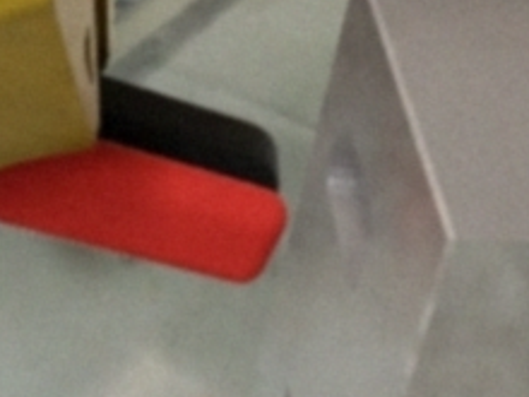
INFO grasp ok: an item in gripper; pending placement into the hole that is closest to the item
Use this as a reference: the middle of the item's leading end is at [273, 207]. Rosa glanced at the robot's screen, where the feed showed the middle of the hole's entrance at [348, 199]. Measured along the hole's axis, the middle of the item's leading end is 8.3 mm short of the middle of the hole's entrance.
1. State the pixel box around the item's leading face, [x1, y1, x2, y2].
[256, 142, 295, 287]

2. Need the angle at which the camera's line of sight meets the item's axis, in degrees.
77°

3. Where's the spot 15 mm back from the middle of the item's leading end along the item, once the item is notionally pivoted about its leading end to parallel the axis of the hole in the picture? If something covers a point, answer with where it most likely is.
[115, 202]

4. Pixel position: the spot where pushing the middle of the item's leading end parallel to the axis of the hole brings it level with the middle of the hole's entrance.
[353, 210]

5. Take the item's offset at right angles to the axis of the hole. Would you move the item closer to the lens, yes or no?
No

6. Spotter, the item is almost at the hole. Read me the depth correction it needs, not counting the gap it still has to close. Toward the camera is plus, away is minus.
-2.6 mm

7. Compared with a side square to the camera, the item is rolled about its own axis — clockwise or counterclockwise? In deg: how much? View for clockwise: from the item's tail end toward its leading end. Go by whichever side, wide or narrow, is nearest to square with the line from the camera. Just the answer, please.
Clockwise, 30°

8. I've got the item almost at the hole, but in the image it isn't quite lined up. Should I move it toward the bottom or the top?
top

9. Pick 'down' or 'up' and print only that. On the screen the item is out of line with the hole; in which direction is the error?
down

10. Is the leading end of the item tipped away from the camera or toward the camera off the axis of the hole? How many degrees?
Away, 2°

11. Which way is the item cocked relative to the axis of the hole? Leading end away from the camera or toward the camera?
Away

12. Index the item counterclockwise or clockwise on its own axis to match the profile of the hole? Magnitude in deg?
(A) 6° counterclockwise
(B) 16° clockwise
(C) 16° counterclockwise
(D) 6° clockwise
D

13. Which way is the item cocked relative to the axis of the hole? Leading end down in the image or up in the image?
Down
